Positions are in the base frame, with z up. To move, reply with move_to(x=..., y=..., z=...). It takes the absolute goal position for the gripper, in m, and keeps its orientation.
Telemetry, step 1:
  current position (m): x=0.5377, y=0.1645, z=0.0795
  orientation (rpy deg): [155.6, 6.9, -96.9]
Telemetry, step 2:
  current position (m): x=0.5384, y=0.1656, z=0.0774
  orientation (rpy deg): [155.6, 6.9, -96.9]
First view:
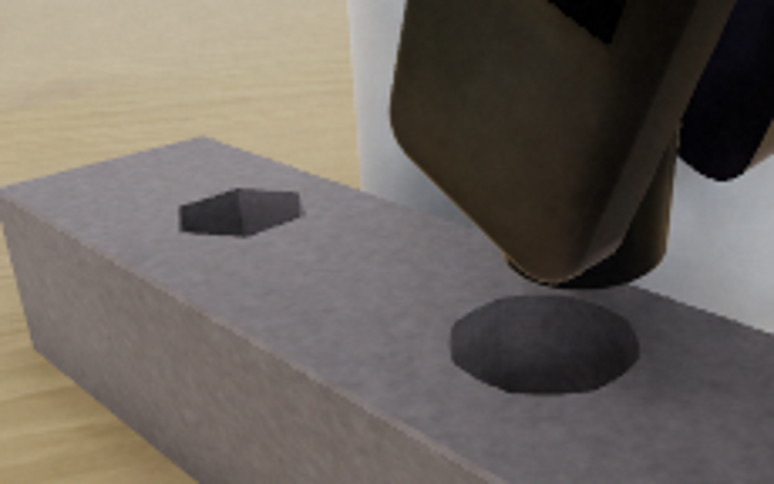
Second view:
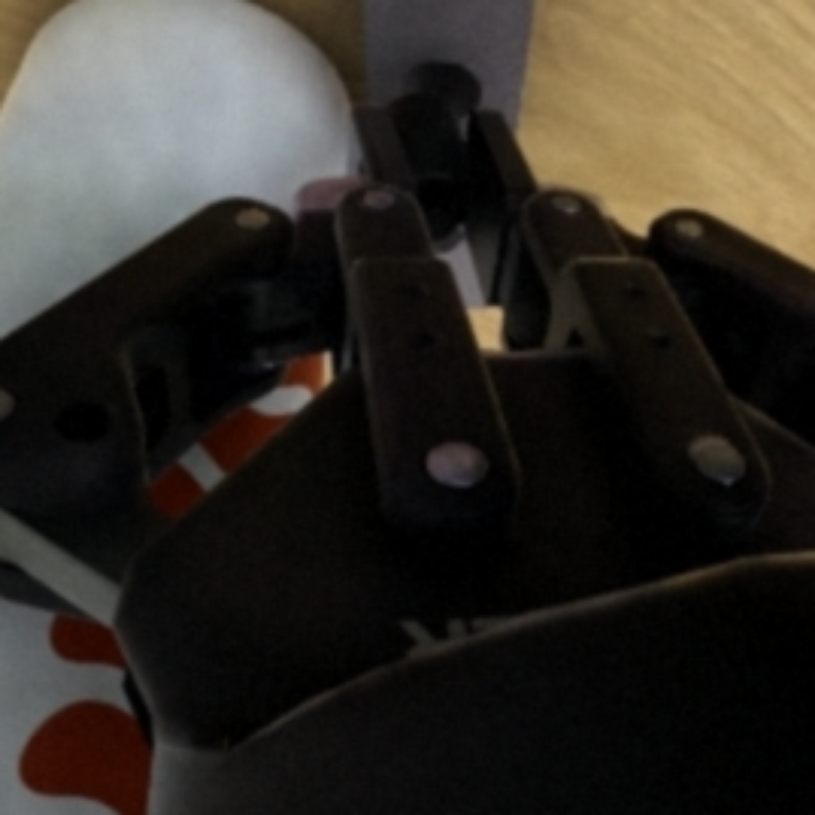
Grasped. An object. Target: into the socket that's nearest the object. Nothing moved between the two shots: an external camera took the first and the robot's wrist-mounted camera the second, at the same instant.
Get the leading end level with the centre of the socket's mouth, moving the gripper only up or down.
move_to(x=0.5384, y=0.1656, z=0.0686)
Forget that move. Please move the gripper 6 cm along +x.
move_to(x=0.5984, y=0.1656, z=0.0774)
